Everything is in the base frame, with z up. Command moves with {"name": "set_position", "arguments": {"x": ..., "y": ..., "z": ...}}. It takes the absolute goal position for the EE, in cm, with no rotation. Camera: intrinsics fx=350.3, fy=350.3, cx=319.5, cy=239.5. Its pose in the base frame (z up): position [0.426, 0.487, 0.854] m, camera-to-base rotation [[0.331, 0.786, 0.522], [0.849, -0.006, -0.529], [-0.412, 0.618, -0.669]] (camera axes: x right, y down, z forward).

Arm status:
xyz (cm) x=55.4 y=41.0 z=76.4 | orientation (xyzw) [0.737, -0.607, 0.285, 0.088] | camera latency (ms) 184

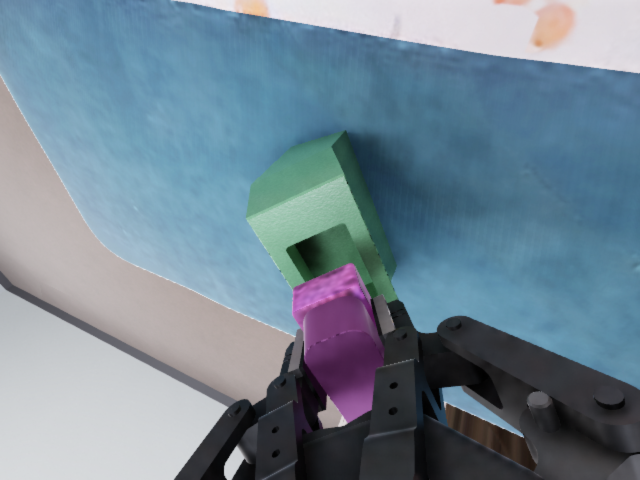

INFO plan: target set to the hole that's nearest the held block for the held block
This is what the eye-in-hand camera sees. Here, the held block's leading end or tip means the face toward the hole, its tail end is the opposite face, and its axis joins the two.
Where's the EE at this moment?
x=55.4 y=41.0 z=76.4
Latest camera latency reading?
184 ms
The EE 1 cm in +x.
{"name": "set_position", "arguments": {"x": 56.4, "y": 41.0, "z": 76.4}}
